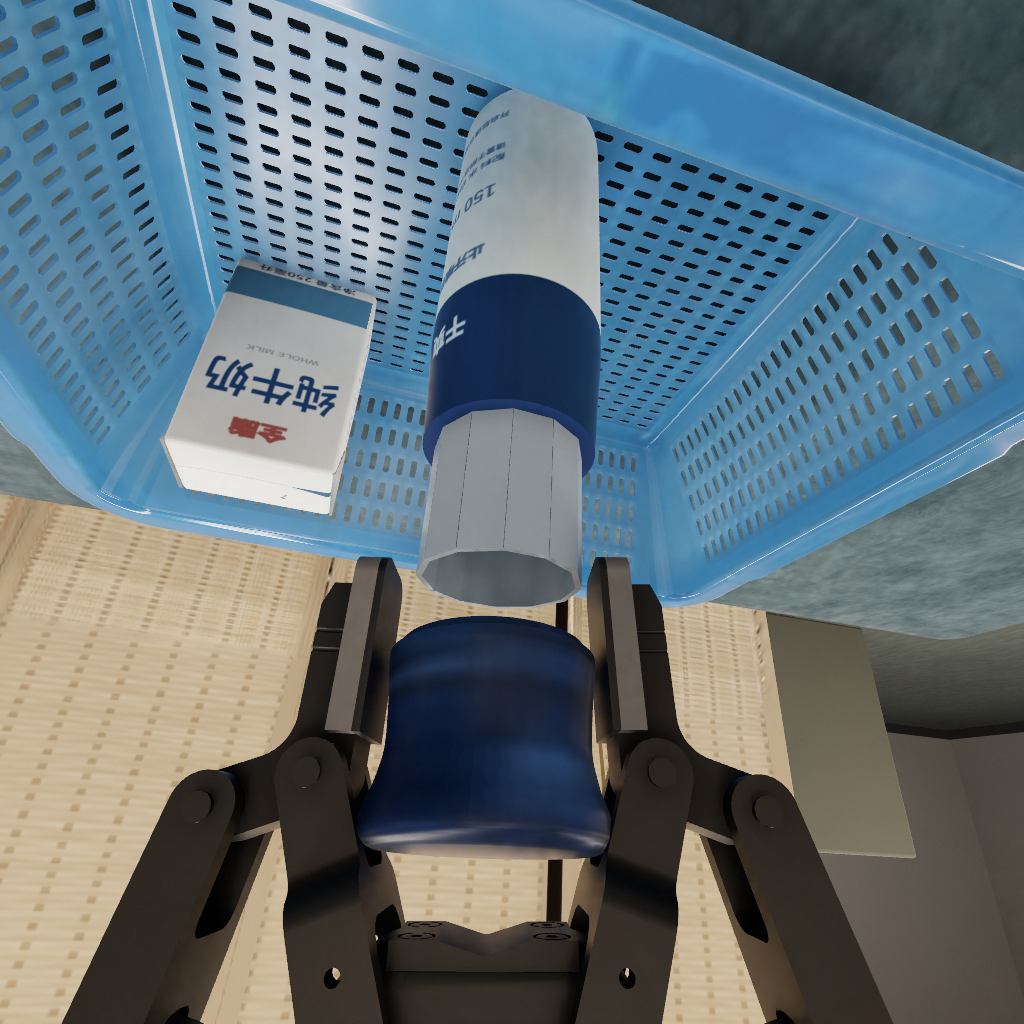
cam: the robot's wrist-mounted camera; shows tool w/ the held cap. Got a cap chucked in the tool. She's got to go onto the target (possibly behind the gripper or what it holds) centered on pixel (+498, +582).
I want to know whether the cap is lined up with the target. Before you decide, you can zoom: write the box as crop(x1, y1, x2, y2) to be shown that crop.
crop(230, 430, 770, 970)
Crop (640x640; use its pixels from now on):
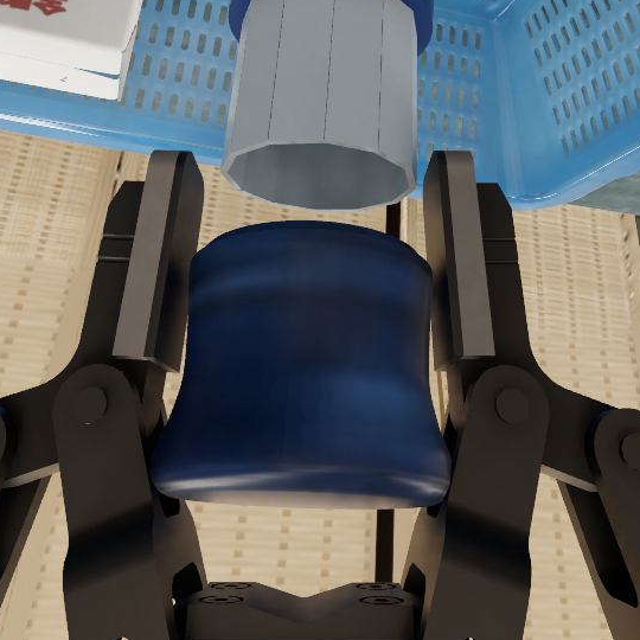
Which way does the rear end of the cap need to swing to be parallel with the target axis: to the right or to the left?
Left
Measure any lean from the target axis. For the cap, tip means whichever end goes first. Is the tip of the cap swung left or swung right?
It's swung left.
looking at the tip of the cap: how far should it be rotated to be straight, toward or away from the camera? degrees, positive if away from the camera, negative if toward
-6°
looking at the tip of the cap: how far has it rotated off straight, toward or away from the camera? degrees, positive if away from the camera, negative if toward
+6°
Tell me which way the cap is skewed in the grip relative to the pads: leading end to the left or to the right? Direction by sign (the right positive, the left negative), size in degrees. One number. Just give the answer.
1
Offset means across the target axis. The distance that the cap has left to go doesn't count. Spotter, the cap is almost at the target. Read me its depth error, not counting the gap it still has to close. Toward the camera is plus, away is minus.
-3 mm
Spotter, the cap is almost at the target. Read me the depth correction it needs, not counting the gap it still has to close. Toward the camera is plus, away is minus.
+3 mm
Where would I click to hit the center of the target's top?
(318, 180)
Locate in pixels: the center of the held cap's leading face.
(312, 264)
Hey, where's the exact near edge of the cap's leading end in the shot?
(315, 220)
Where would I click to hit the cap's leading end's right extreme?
(419, 269)
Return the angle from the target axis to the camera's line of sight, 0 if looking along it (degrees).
69
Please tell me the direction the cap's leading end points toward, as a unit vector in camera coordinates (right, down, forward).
[0.03, -0.83, 0.56]
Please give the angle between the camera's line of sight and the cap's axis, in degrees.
70
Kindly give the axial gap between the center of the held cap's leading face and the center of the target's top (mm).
16
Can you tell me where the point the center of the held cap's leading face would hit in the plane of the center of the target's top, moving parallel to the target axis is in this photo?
(318, 185)
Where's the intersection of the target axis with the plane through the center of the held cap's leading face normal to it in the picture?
(312, 261)
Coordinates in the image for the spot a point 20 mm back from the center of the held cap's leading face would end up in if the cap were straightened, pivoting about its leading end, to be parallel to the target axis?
(303, 377)
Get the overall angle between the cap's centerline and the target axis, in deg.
6
